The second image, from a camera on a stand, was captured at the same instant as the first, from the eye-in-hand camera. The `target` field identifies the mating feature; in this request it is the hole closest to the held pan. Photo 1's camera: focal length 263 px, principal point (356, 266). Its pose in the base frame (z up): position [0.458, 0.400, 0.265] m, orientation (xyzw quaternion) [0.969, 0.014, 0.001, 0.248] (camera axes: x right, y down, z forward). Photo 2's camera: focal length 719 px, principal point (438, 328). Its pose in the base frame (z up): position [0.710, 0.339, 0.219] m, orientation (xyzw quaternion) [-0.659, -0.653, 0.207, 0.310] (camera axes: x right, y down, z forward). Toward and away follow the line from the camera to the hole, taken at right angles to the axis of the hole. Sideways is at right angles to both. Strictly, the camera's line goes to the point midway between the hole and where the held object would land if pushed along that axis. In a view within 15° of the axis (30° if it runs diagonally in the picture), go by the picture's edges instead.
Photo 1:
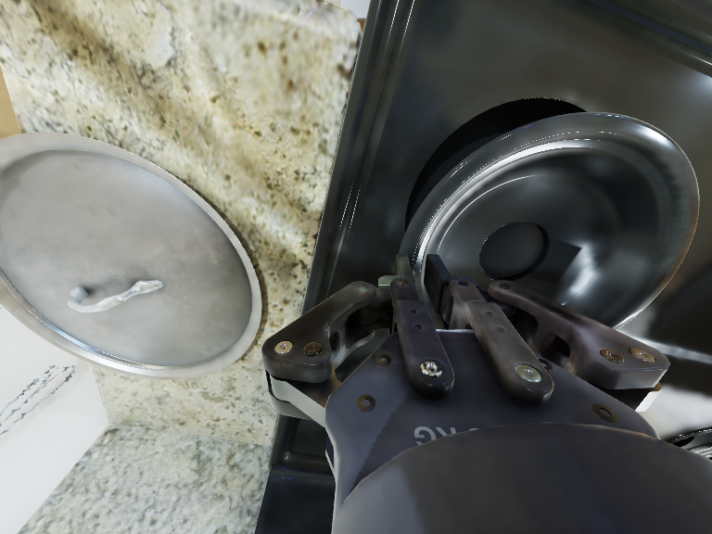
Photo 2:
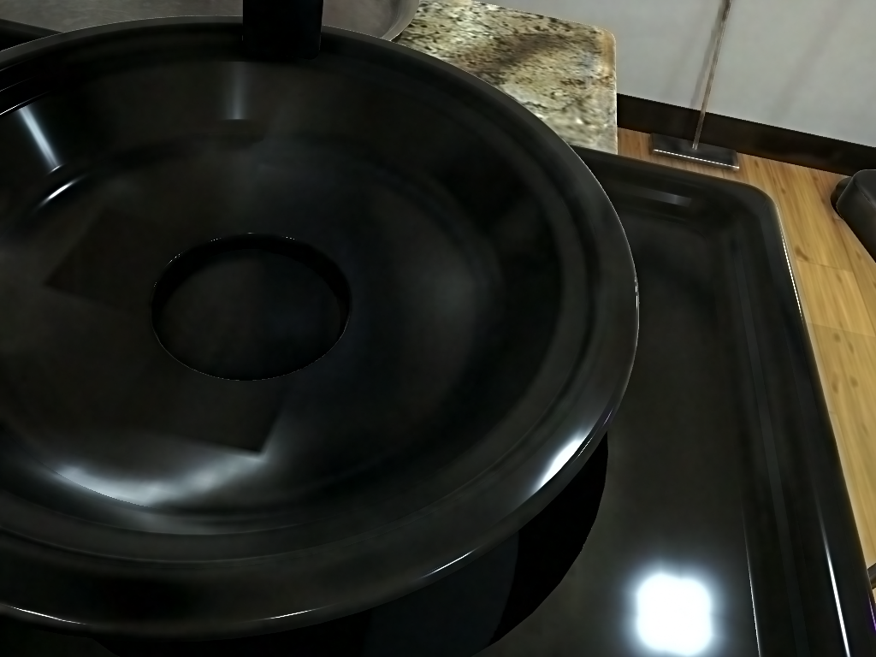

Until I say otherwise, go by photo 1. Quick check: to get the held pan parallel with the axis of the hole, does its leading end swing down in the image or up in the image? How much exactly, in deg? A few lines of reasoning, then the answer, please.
Leading end at (510, 250)
30 mm back along its center line: (534, 268)
If it were straight, that would be at (532, 269)
The difference has a component of 1.1 px up in the image
At about 1.64 px/mm, that's 1.1 / 1.64 = 0.7 mm
Its rear end leans asin(0.7 / 30) = 1° that way, so its leading end points down in the image
Answer: Up, 1 deg
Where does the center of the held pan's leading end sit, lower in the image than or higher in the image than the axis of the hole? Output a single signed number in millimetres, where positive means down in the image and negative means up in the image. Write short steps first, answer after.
Leading end at (510, 250), hole at (504, 217)
Gap along the axis ≈ 26.1 mm
Pushed straight in, it lands at (494, 237)
Its miss has a component of 22.4 px down in the image
Scale that way ≈ 1.31 px/mm
Offset = 22.4 / 1.31 = 17.1 mm
Answer: +17.1
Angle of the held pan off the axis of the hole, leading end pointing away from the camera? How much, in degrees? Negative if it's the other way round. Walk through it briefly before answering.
If it were straight, the held pan would be seen about 38° from end-on
It's seen about 39° from end-on
Its rear end leans 39 - 38 = 1° away from the camera, so its leading end points towards the camera
Answer: -1
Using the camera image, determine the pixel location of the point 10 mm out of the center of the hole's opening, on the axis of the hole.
(511, 221)
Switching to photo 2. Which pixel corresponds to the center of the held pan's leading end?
(253, 312)
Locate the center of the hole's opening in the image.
(321, 387)
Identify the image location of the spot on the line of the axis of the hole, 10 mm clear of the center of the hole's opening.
(322, 365)
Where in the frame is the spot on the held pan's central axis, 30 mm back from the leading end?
(248, 223)
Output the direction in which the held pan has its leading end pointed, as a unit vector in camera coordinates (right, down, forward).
[-0.15, 0.66, 0.73]
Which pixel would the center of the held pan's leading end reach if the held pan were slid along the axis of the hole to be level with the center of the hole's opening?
(258, 376)
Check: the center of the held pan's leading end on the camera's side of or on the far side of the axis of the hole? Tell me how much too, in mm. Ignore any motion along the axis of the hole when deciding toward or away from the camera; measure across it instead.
Far side, 5.0 mm
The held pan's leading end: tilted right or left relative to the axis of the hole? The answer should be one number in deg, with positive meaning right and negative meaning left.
-1
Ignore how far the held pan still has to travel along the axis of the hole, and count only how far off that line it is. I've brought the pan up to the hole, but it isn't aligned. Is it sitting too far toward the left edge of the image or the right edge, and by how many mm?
The left edge, 17.5 mm
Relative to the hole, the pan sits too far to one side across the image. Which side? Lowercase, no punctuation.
left
